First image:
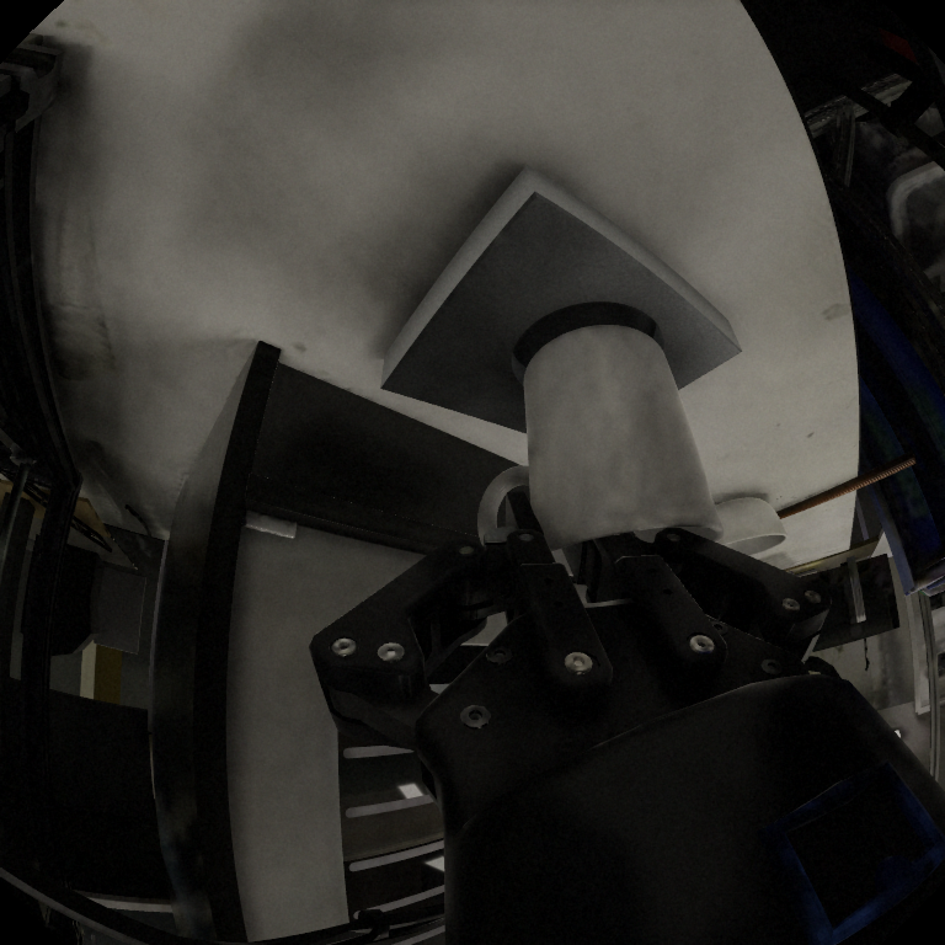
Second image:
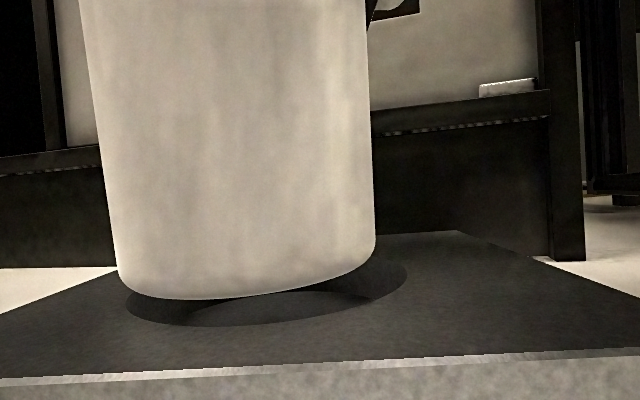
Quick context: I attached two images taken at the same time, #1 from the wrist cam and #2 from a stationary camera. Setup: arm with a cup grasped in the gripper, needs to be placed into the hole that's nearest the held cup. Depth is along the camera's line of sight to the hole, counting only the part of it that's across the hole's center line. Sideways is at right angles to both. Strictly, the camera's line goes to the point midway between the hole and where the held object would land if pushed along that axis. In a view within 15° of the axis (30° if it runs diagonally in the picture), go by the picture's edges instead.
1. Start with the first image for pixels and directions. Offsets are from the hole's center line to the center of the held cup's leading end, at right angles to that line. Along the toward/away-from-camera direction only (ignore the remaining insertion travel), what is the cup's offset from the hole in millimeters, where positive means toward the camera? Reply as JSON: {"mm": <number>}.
{"mm": -5.1}

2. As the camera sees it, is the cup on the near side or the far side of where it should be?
the far side

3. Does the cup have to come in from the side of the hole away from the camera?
Yes

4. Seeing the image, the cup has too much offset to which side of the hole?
The right
